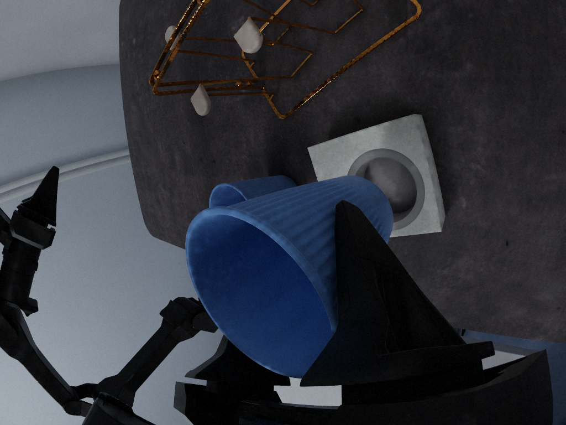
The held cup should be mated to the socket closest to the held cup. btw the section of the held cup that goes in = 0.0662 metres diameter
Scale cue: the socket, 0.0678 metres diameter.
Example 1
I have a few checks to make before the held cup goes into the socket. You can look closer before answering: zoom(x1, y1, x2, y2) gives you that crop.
zoom(200, 110, 480, 390)
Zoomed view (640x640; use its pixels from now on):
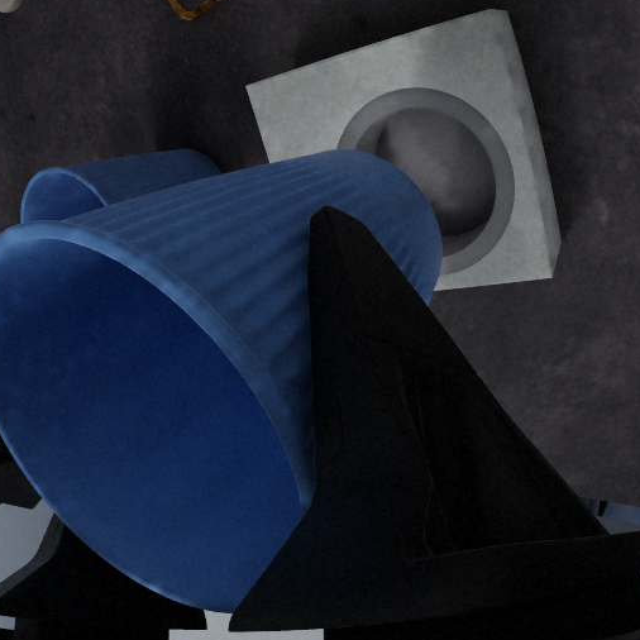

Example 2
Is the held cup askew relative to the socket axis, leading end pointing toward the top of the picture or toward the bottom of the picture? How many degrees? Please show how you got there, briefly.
Leading end at [353, 240]
50 mm back along its center line: [272, 311]
If it were straight, that would be at [272, 306]
The difference has a component of 4.9 px toward the bottom of the picture
At about 3.57 px/mm, that's 4.9 / 3.57 = 1.4 mm
Its back end leans asin(1.4 / 50) = 2° that way, so its leading end points toward the top of the picture
Answer: Up, 2°

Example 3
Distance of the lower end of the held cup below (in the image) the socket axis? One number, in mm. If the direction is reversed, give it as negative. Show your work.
Leading end at [353, 240], socket at [420, 184]
Gap along the axis ≈ 87.1 mm
Pushed straight in, it lands at [430, 175]
Its miss has a component of 11.1 px toward the top of the picture
Scale that way ≈ 2.23 px/mm
Offset = 11.1 / 2.23 = 5.0 mm
Answer: -5.0

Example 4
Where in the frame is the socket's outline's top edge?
[428, 108]

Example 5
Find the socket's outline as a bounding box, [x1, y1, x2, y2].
[349, 107, 495, 258]

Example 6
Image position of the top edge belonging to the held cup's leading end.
[361, 149]

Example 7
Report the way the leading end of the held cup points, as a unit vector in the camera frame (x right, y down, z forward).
[0.60, -0.33, 0.72]

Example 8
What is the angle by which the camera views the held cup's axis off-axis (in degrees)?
31°
